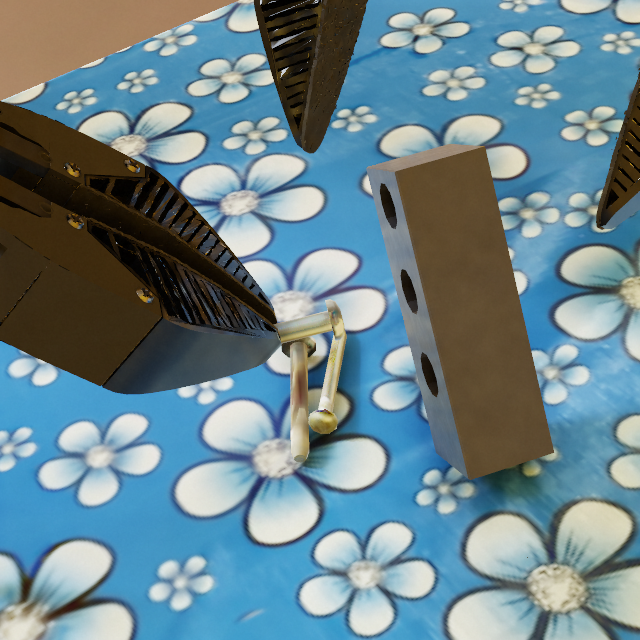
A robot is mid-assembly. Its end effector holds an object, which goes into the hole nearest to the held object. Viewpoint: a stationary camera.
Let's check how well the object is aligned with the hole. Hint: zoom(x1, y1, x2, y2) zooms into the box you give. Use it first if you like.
zoom(190, 240, 420, 470)
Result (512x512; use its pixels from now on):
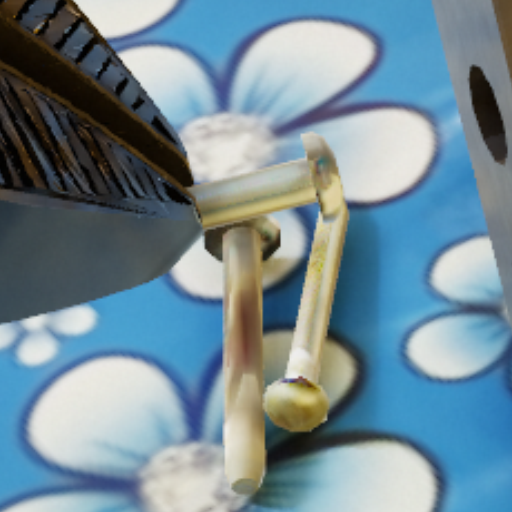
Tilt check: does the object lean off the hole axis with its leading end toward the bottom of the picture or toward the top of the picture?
Down
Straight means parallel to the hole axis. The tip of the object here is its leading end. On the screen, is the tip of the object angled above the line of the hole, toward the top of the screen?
No
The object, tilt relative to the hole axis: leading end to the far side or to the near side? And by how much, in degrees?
Near side, 10 deg
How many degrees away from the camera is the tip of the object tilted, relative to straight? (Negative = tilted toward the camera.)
-10°
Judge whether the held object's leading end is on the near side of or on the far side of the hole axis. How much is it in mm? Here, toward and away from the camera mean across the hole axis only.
Far side, 1.3 mm
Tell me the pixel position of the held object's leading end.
(339, 172)
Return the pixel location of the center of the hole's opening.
(487, 114)
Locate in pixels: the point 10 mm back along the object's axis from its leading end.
(260, 192)
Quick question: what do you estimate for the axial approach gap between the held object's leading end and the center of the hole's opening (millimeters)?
19.9 mm
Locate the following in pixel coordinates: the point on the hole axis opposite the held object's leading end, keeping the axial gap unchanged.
(337, 159)
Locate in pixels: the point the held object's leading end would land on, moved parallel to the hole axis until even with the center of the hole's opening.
(489, 127)
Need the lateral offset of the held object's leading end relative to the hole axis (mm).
2.0 mm
